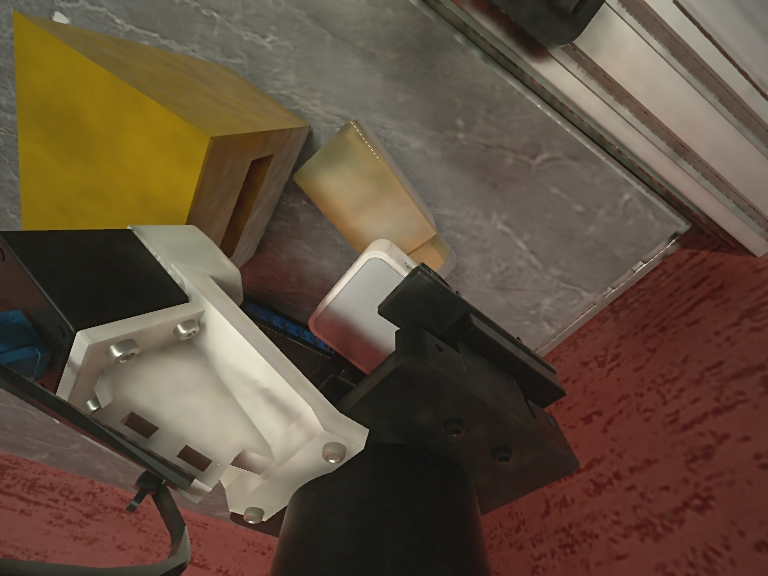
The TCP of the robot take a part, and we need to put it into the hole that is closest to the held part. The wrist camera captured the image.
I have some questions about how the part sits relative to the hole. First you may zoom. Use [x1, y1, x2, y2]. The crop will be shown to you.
[110, 110, 430, 430]
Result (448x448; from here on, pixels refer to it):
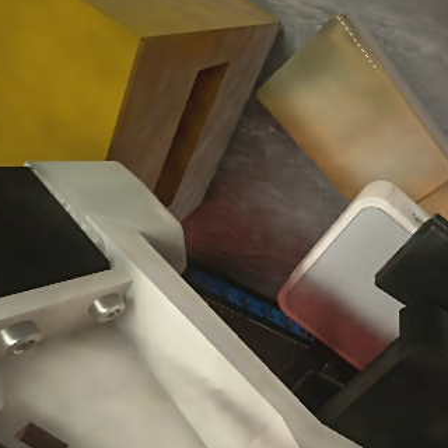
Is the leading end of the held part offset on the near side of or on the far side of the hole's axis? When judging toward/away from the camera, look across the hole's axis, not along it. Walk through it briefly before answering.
Leading end at (322, 238), hole at (182, 148)
Gap along the axis ≈ 63.9 mm
Pushed straight in, it lands at (176, 152)
Its miss has a component of 3.5 px to the near side
Scale that way ≈ 0.82 px/mm
Offset = 3.5 / 0.82 = 4.3 mm
=> near side
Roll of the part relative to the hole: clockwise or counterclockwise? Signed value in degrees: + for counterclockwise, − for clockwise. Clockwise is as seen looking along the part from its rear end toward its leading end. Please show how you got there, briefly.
Across its leading end, its midline runs from (283, 283) to (367, 186)
Matched to the hole, that would run from (284, 282) to (367, 186)
So it's rolled about 2° clockwise
=> -2
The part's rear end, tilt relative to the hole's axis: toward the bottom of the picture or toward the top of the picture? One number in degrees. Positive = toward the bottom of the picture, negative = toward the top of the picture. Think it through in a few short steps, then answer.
Leading end at (322, 238)
20 mm back along its center line: (359, 268)
If it were straight, that would be at (363, 262)
The difference has a component of 6.7 px toward the bottom of the picture
At about 2.36 px/mm, that's 6.7 / 2.36 = 2.8 mm
Its rear end leans asin(2.8 / 20) = 8° that way, so its leading end points toward the top of the picture
=> 8
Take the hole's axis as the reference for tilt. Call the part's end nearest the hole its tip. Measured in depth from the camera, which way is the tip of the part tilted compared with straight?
Away from the camera
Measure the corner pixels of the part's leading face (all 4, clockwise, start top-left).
(372, 178), (361, 195), (274, 297), (292, 271)
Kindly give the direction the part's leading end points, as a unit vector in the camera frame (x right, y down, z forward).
[-0.76, -0.62, -0.18]
